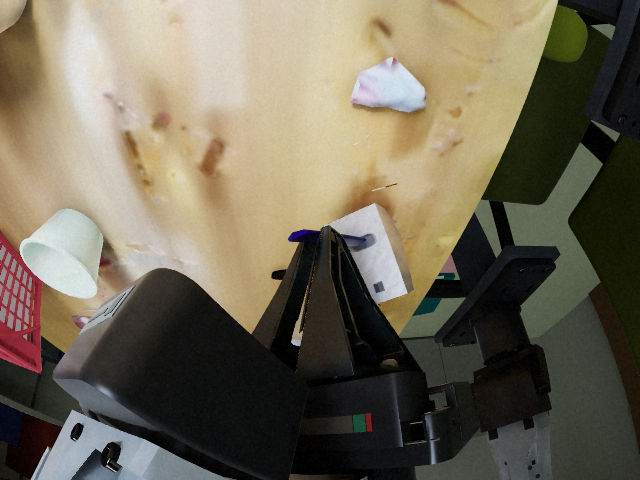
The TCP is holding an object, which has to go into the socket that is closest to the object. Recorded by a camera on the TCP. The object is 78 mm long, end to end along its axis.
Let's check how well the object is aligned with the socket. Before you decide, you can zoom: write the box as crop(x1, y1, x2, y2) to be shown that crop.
crop(320, 190, 420, 290)
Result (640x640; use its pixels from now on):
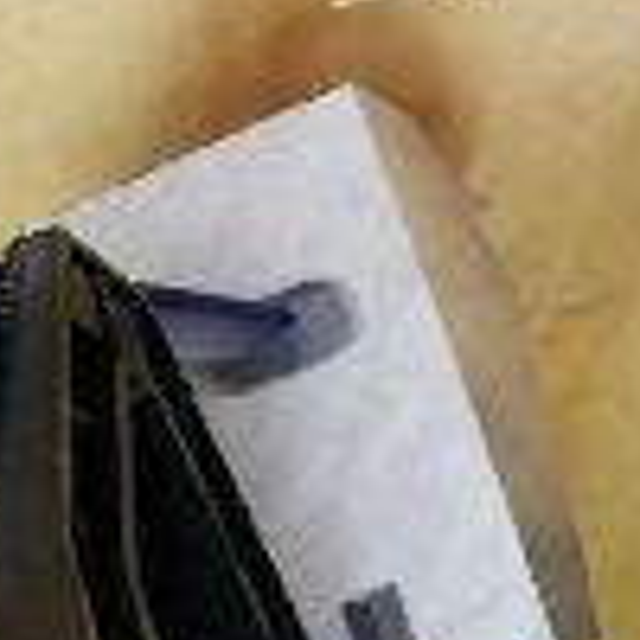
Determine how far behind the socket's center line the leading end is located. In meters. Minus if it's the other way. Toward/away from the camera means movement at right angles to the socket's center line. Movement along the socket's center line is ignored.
0.0007
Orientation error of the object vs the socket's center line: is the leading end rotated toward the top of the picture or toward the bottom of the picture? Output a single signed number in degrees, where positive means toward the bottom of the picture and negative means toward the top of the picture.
-1.4
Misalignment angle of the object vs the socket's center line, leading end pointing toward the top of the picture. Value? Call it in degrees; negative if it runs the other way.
1.4
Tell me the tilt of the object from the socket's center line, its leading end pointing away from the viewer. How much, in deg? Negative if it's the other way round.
-3.2
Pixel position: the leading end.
(262, 334)
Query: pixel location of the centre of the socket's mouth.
(276, 335)
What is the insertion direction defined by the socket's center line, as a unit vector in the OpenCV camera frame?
[0.44, 0.06, 0.90]
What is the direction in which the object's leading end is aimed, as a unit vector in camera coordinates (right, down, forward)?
[0.49, 0.05, 0.87]
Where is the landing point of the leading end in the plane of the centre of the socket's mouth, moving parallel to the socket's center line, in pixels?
(270, 336)
